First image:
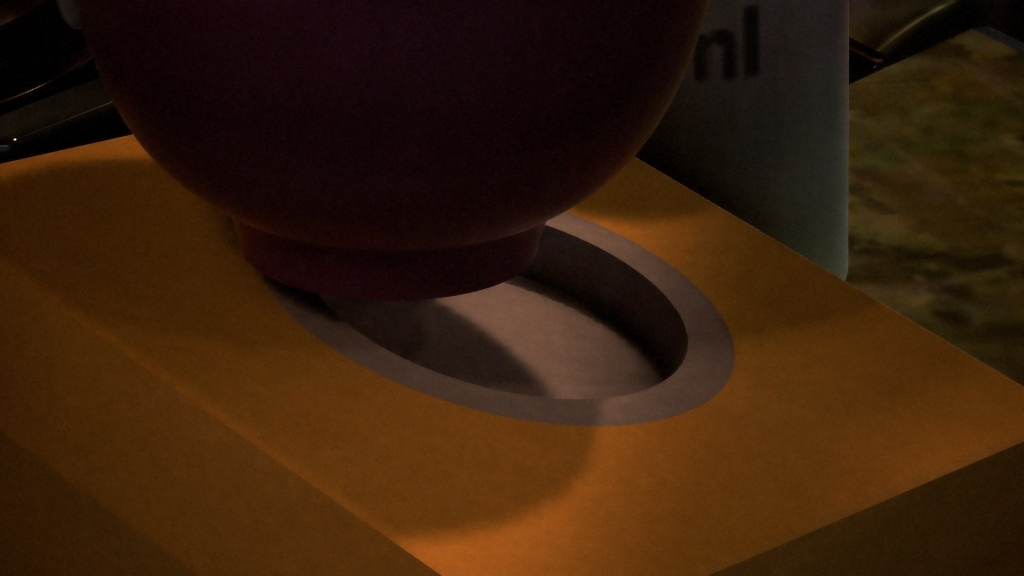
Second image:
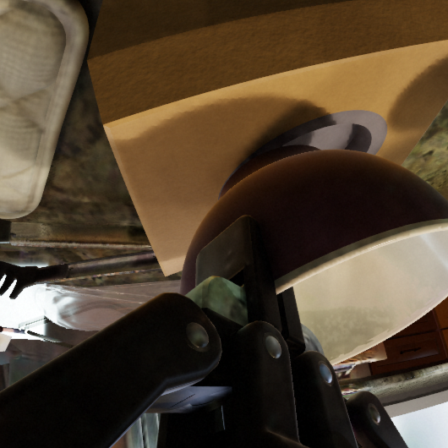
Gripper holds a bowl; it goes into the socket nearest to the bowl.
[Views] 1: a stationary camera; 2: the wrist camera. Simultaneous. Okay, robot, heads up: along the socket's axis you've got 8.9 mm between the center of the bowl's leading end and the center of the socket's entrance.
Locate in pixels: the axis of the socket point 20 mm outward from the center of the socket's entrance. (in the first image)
(525,196)

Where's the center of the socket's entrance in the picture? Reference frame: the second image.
(306,171)

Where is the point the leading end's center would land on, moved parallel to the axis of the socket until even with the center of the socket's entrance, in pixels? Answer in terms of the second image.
(269,172)

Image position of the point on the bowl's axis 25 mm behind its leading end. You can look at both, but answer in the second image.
(300,237)

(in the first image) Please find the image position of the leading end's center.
(388,244)

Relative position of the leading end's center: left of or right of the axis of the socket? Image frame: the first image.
left

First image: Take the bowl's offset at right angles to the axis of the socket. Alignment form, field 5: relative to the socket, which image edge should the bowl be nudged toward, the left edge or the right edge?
Right edge

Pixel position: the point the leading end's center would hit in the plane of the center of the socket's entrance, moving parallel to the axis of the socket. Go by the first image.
(377,289)

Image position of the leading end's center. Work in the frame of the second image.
(277,190)

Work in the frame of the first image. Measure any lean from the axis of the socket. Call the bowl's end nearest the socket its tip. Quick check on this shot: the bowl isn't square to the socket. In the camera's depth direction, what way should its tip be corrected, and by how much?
Away from the camera, 3.6°

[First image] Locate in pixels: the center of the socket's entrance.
(497,296)

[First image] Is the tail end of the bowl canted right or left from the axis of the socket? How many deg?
left, 13.0 degrees

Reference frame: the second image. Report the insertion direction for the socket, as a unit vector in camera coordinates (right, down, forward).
[-0.41, -0.85, 0.33]

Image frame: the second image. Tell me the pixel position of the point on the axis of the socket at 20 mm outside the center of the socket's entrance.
(325,207)

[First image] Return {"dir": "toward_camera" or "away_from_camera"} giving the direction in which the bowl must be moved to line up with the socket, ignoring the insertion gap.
{"dir": "away_from_camera"}

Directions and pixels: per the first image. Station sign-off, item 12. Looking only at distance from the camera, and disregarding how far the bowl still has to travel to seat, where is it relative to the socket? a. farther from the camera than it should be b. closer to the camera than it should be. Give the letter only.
b

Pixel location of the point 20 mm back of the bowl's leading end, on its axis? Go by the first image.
(390,135)
